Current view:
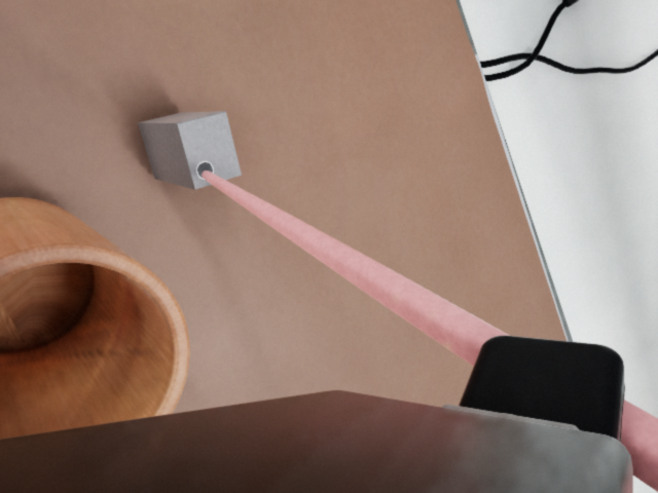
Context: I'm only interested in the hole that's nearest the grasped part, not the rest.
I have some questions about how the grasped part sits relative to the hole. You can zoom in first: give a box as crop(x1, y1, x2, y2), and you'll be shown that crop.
crop(160, 120, 270, 230)
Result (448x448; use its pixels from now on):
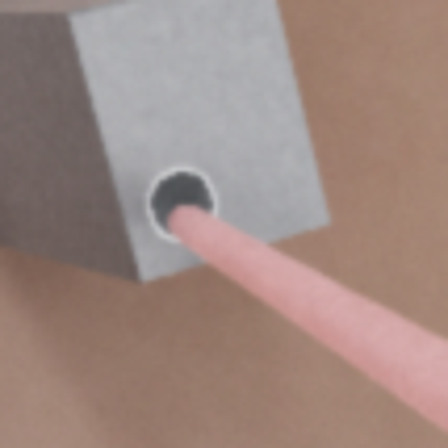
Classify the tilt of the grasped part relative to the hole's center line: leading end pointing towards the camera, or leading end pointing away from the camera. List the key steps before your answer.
Leading end at (180, 219)
50 mm back along its center line: (341, 319)
If it were straight, that would be at (385, 261)
The difference has a component of 30.0 px towards the camera
At about 9.63 px/mm, that's 30.0 / 9.63 = 3.1 mm
Its tail end leans asin(3.1 / 50) = 4° that way, so its leading end points away from the camera
Answer: away
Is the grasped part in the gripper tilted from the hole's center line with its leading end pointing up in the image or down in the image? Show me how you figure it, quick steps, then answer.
Leading end at (180, 219)
50 mm back along its center line: (341, 319)
If it were straight, that would be at (385, 261)
The difference has a component of 65.6 px down in the image
At about 10.7 px/mm, that's 65.6 / 10.7 = 6.1 mm
Its tail end leans asin(6.1 / 50) = 7° that way, so its leading end points up in the image
Answer: up
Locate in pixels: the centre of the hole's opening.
(182, 204)
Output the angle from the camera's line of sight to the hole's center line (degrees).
22 degrees
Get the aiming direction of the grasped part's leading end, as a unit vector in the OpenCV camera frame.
[-0.48, -0.29, 0.83]
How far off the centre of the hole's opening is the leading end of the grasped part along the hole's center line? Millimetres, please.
0.9 mm
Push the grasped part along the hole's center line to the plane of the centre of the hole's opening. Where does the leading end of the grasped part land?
(177, 219)
